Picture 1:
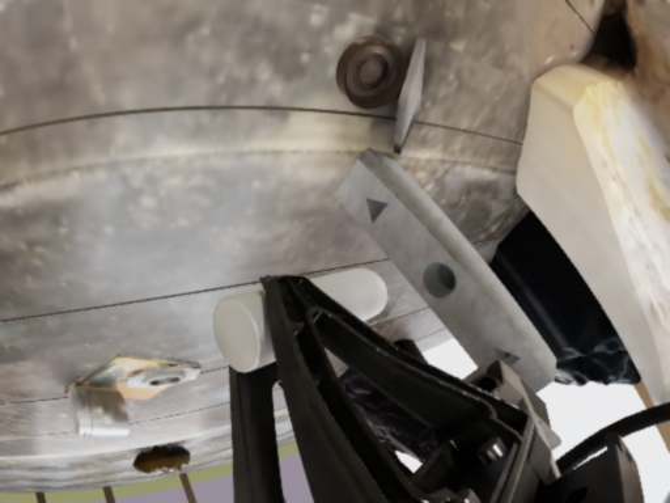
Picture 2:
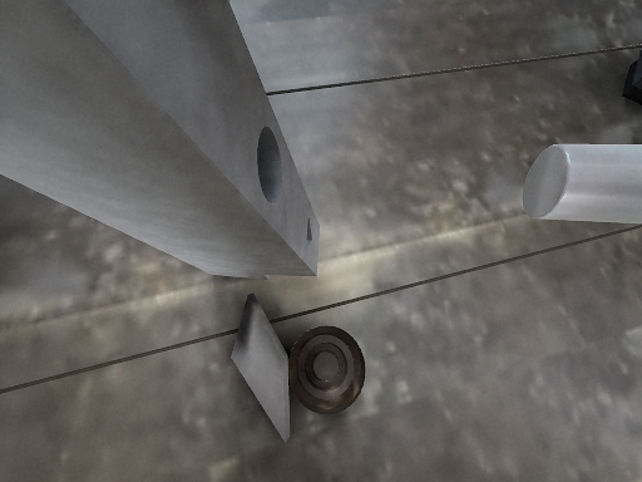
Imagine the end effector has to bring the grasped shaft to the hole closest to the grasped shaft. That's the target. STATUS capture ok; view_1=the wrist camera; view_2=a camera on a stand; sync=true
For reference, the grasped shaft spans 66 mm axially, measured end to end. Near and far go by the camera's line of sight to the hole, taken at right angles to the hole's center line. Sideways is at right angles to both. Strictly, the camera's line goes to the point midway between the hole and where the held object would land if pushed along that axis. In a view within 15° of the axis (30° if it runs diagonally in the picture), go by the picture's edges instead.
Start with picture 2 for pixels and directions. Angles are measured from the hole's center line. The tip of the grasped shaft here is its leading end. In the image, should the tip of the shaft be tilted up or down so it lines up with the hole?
down

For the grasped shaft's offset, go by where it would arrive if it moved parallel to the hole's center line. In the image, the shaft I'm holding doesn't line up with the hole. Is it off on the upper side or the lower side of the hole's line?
lower

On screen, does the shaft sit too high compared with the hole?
No

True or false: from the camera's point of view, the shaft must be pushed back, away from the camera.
False

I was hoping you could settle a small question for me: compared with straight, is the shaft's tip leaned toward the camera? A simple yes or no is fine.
No

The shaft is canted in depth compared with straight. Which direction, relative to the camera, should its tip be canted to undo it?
Toward the camera

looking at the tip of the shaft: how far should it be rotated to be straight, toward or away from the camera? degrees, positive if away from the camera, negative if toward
-5°
